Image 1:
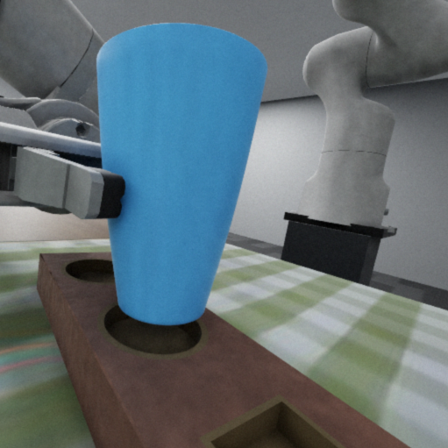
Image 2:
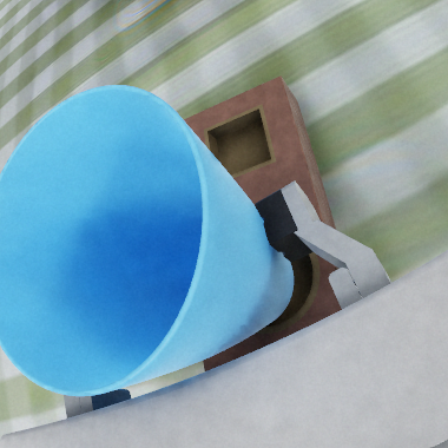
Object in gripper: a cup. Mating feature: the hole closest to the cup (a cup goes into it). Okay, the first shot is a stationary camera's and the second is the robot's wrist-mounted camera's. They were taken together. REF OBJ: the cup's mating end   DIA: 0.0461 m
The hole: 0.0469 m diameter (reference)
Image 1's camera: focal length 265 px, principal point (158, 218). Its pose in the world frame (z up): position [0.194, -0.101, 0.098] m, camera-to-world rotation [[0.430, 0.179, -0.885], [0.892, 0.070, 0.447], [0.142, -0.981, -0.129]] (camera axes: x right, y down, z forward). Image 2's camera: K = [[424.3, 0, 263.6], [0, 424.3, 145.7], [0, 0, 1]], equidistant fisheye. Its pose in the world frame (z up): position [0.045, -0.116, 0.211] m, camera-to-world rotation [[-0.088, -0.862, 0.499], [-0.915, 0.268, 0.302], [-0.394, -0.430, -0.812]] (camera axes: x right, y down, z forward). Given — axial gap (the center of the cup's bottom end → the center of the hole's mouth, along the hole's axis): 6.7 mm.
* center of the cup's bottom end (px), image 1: (161, 306)
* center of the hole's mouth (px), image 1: (153, 322)
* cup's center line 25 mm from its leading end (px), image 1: (165, 256)
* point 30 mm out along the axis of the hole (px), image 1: (162, 263)
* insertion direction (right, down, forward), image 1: [-0.14, 0.98, 0.13]
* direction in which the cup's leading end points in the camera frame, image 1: [-0.08, 0.99, 0.08]
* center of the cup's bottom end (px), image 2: (249, 282)
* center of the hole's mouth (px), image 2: (264, 276)
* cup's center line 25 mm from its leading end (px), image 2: (225, 276)
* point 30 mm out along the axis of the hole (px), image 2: (234, 264)
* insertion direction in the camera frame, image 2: [0.39, 0.43, 0.81]
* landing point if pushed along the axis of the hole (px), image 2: (255, 284)
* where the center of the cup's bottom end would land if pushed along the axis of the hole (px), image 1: (159, 318)

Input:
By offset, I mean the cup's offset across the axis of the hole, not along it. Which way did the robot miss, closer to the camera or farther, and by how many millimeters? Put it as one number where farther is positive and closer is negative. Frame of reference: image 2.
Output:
+3 mm

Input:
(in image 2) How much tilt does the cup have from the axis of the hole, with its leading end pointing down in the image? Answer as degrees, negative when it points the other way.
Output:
-3

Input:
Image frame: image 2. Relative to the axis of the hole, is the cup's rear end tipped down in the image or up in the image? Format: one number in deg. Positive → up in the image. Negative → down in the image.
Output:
-3

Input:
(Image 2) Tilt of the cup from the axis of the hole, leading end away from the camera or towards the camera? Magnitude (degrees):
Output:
away, 4°

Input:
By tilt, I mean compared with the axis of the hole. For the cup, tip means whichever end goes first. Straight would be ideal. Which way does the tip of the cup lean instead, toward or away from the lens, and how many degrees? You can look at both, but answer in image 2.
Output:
Away from the lens, 4°

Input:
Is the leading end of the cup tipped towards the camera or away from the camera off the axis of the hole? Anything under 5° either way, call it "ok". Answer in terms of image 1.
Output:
ok

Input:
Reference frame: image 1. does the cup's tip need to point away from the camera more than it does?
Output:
yes

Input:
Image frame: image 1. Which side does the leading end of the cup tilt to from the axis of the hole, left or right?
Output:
right

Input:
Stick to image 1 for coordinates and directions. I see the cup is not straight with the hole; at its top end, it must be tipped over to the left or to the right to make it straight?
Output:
It must be tipped to the right.

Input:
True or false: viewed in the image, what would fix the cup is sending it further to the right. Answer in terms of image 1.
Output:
False

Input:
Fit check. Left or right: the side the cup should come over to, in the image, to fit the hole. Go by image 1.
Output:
Left
